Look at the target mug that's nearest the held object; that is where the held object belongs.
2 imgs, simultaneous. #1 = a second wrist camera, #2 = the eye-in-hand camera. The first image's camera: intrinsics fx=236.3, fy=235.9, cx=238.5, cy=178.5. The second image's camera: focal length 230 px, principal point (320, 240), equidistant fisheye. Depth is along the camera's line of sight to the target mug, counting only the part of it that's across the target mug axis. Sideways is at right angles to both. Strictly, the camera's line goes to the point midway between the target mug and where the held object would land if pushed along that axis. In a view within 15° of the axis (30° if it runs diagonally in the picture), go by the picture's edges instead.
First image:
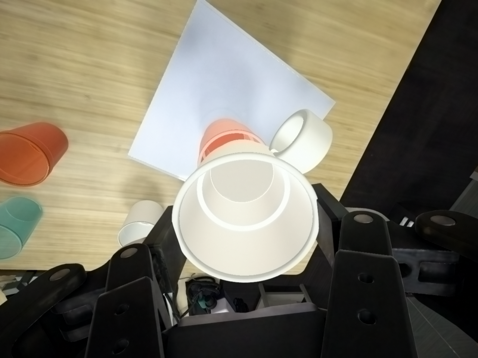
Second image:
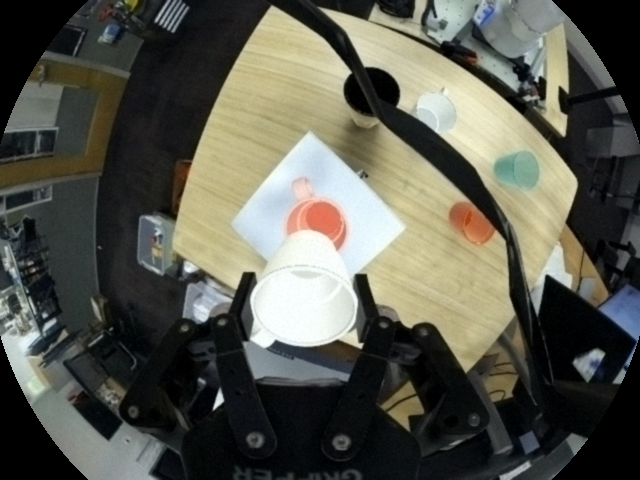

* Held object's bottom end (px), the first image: (242, 173)
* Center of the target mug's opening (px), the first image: (235, 166)
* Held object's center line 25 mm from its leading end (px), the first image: (243, 187)
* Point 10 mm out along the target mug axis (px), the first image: (237, 171)
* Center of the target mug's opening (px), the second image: (315, 230)
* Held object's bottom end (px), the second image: (307, 256)
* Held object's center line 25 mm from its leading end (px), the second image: (306, 273)
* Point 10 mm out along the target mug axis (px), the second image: (314, 232)
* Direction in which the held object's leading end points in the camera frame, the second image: [-0.01, -0.43, 0.90]
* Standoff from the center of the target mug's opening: 37 mm
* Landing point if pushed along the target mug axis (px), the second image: (314, 243)
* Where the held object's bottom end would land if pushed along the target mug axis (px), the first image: (233, 152)
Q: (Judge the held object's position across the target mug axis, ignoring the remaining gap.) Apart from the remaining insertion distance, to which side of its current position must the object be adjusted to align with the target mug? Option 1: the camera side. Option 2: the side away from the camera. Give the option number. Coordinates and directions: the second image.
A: 1
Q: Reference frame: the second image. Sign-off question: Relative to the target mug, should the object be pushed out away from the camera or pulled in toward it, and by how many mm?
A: In toward the camera, 12 mm
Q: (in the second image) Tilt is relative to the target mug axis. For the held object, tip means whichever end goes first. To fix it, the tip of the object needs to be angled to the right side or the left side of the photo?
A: It needs to be angled to the right side.
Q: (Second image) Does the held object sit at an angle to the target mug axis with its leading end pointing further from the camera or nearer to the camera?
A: Nearer
